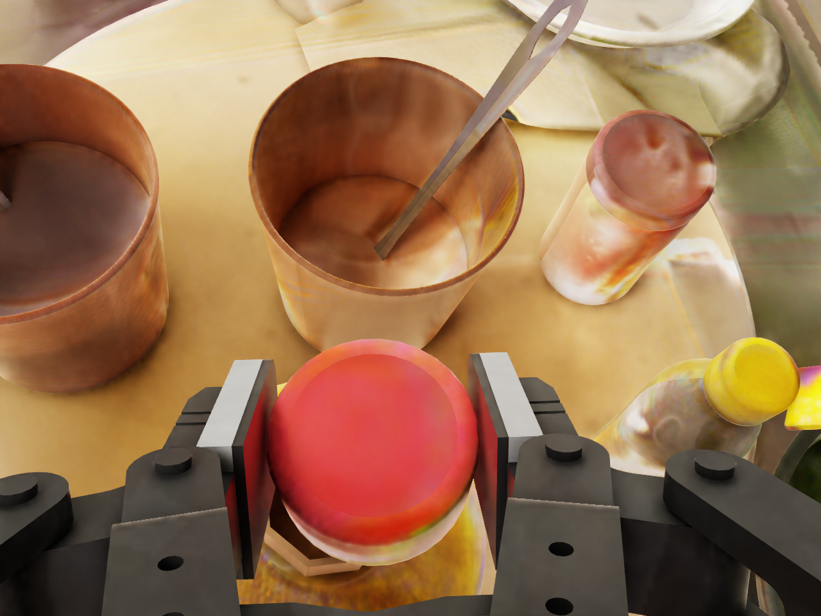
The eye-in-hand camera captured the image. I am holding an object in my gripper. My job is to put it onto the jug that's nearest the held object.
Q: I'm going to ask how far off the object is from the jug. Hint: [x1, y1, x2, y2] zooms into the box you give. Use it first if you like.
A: [160, 206, 570, 616]
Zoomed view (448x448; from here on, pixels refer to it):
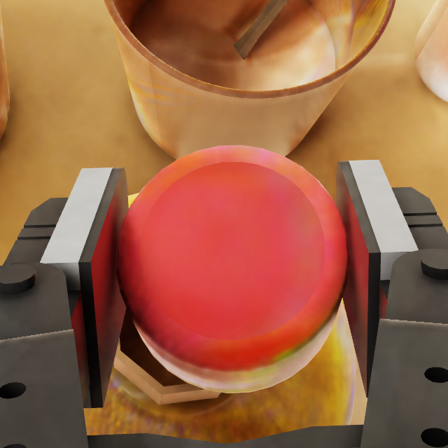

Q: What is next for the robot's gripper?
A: Swing the object's top 6 degrees right and 2 degrees down in the image, pivoting on its bottom. Shift the object 7.6 mm left. Then slide it straight on.
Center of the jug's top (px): (185, 315)
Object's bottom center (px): (235, 286)
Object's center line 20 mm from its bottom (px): (233, 250)

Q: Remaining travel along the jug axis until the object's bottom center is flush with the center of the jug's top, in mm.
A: Hard to tell from nearly end-on: probably 5 to 25 mm. A side view would help.
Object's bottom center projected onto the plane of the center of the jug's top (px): (225, 312)
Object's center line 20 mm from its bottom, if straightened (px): (247, 255)
